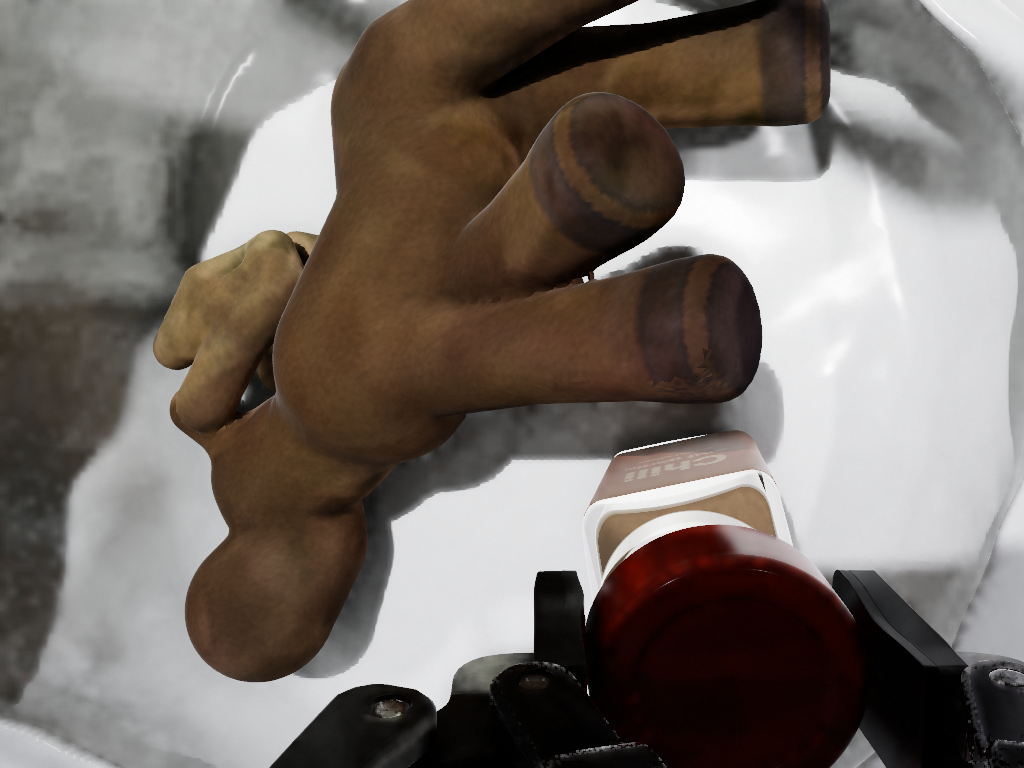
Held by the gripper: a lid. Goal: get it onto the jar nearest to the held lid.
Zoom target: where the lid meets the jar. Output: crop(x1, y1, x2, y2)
crop(470, 388, 850, 768)
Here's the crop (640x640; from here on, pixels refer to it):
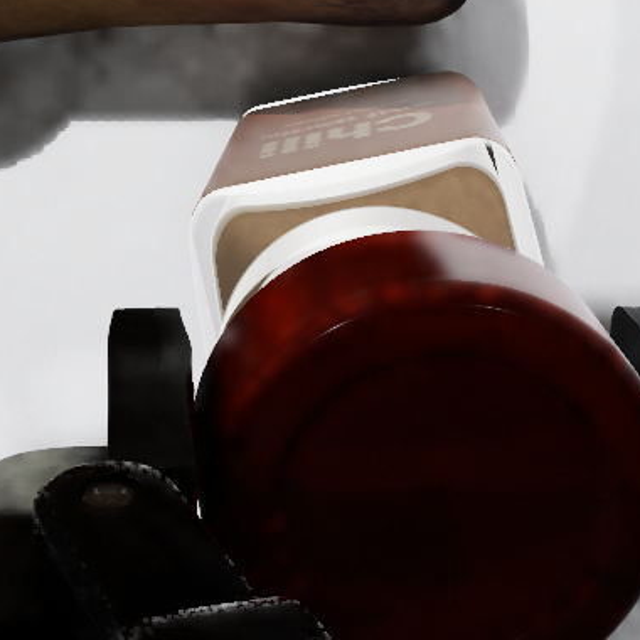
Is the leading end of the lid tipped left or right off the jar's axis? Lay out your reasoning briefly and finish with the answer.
Leading end at (407, 432)
10 mm back along its center line: (428, 481)
If it were straight, that would be at (409, 469)
The difference has a component of 18.0 px right
At about 10.69 px/mm, that's 18.0 / 10.69 = 1.7 mm
Its rear end leans asin(1.7 / 10) = 10° that way, so its leading end points left
Final answer: Left
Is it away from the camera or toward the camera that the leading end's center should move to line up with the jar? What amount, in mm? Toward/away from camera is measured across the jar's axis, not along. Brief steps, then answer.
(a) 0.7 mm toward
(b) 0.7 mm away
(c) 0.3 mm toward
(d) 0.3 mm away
Leading end at (407, 432), jar at (382, 407)
Gap along the axis ≈ 9.6 mm
Pushed straight on, it lands at (405, 401)
Its miss has a component of 6.5 px toward the camera
Scale that way ≈ 9.04 px/mm
Offset = 6.5 / 9.04 = 0.7 mm
Final answer: b
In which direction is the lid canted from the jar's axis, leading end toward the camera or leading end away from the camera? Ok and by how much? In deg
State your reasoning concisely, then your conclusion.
Leading end at (407, 432)
10 mm back along its center line: (428, 481)
If it were straight, that would be at (409, 469)
The difference has a component of 13.2 px away from the camera
At about 10.2 px/mm, that's 13.2 / 10.2 = 1.3 mm
Its rear end leans asin(1.3 / 10) = 7° that way, so its leading end points toward the camera
Final answer: Toward, 7 deg
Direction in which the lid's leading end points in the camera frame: [0.02, -0.19, 0.98]
